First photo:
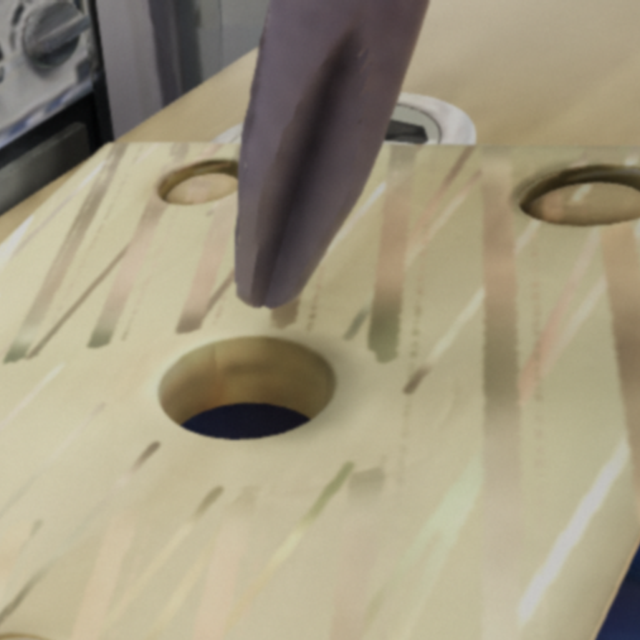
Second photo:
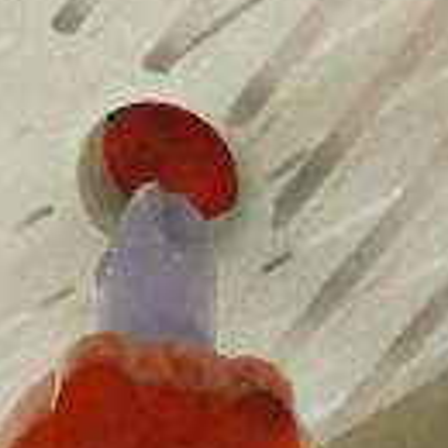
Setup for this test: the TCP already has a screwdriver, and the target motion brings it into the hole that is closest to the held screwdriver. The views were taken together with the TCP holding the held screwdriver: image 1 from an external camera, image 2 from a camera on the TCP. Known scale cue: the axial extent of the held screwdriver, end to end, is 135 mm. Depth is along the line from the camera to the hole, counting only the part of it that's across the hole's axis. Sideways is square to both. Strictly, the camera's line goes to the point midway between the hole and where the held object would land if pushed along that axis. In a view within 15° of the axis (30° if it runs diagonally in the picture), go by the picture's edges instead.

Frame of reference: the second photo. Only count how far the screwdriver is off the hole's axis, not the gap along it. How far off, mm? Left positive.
-2.2 mm
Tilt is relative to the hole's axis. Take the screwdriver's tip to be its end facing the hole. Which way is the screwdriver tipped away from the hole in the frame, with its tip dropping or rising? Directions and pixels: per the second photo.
rising
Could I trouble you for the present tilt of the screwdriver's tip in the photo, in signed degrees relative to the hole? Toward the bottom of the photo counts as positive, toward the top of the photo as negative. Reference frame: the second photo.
-2°
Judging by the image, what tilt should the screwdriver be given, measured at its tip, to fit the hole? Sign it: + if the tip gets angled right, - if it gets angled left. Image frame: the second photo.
13°
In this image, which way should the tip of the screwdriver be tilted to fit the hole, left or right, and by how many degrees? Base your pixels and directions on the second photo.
Right, 13 degrees
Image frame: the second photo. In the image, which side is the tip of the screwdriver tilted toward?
Left
